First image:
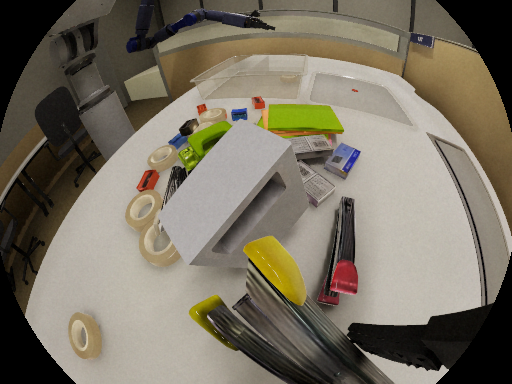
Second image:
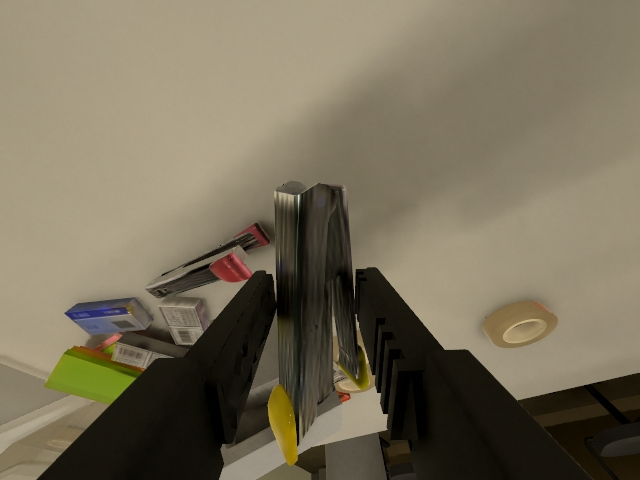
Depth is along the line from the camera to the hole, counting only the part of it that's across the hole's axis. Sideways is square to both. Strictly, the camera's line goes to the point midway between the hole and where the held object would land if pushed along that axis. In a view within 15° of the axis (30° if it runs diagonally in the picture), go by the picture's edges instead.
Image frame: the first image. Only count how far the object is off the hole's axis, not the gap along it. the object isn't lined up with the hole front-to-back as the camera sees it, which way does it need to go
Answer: back, away from the camera
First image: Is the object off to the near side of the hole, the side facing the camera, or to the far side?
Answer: near
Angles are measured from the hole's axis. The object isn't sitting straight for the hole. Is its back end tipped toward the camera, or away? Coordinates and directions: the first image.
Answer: Away
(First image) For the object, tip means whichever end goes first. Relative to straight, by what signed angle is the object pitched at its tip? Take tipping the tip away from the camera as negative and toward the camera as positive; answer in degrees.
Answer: +8.4°
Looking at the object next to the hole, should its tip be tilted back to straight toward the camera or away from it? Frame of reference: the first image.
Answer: Its tip should be tilted back away from the camera.
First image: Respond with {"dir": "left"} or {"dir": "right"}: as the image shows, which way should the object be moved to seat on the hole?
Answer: {"dir": "right"}
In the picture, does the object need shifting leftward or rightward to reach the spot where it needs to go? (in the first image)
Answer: It needs shifting rightward.
